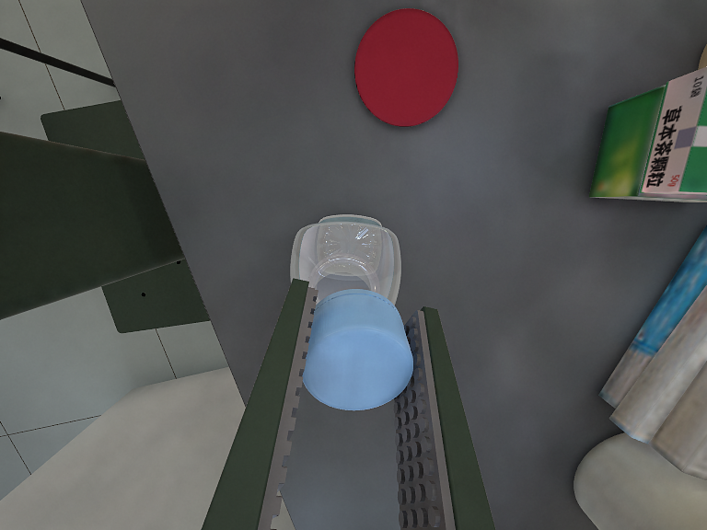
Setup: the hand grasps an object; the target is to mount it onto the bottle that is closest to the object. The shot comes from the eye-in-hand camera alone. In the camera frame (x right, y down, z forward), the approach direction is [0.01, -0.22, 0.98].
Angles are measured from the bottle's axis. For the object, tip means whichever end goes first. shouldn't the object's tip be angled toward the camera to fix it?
no

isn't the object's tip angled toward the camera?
yes

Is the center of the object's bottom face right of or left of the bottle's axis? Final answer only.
right

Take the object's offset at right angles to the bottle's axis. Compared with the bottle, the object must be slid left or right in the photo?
Left

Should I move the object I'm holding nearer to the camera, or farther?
I should move it nearer.

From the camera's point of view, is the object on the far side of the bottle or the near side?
The far side

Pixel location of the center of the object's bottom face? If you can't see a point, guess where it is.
(354, 329)

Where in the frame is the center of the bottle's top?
(343, 289)

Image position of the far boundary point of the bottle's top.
(341, 323)

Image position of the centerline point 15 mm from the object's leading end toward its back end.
(356, 363)

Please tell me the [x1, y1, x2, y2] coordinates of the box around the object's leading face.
[306, 288, 401, 365]

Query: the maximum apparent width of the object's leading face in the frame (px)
96 px

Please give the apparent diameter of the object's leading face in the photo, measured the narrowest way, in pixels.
77 px

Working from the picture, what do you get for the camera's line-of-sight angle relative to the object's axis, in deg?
38 deg

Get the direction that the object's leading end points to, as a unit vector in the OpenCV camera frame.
[-0.05, -0.43, 0.90]

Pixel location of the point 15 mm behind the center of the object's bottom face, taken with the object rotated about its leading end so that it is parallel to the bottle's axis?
(353, 353)
